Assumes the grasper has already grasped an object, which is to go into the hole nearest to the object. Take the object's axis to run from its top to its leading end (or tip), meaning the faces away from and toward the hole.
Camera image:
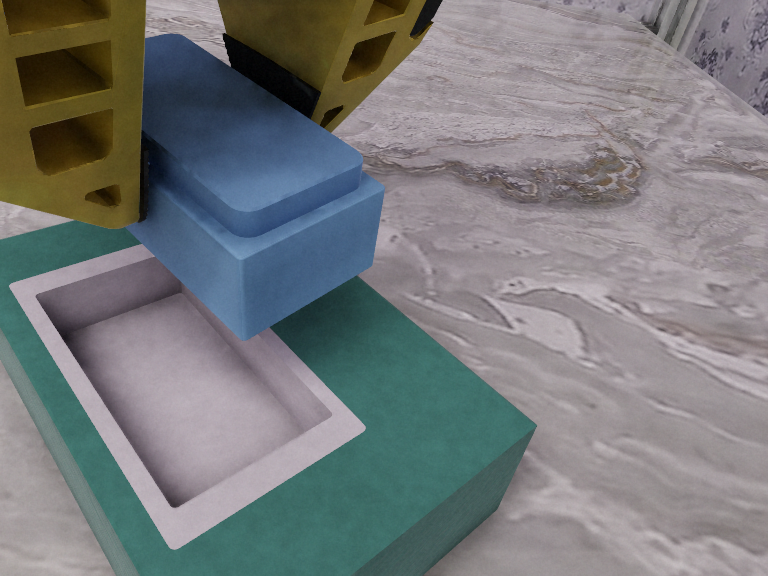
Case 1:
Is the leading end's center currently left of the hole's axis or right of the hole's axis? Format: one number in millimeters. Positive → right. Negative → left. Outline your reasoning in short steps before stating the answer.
Leading end at (212, 214), hole at (175, 351)
Gap along the axis ≈ 26.9 mm
Pushed straight in, it lands at (217, 311)
Its miss has a component of 44.4 px right
Scale that way ≈ 4.65 px/mm
Offset = 44.4 / 4.65 = 9.5 mm
Answer: 9.5
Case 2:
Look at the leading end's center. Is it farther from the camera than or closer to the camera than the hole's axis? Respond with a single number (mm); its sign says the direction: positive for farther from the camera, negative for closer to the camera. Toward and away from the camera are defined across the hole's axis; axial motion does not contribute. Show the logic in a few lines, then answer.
Leading end at (212, 214), hole at (175, 351)
Gap along the axis ≈ 26.9 mm
Pushed straight in, it lands at (217, 311)
Its miss has a component of 36.5 px farther from the camera
Scale that way ≈ 3.05 px/mm
Offset = 36.5 / 3.05 = 12.0 mm
Answer: 12.0
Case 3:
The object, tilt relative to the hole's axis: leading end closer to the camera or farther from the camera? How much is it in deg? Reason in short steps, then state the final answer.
Leading end at (212, 214)
20 mm back along its center line: (205, 127)
If it were straight, that would be at (208, 122)
The difference has a component of 4.4 px closer to the camera
At about 2.38 px/mm, that's 4.4 / 2.38 = 1.8 mm
Its top leans asin(1.8 / 20) = 5° that way, so its leading end points farther from the camera
Answer: Farther, 5°
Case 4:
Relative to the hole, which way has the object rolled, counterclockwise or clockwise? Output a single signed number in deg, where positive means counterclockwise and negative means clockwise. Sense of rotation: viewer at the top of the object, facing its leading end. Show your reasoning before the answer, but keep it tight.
Across its leading end, its midline runs from (141, 244) to (273, 188)
Matched to the hole, that would run from (138, 240) to (277, 191)
So it's rolled about 5° counterclockwise
Answer: 5
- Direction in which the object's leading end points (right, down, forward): [-0.14, 0.71, 0.69]
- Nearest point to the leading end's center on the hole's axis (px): (164, 250)
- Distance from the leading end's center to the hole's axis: 15.3 mm
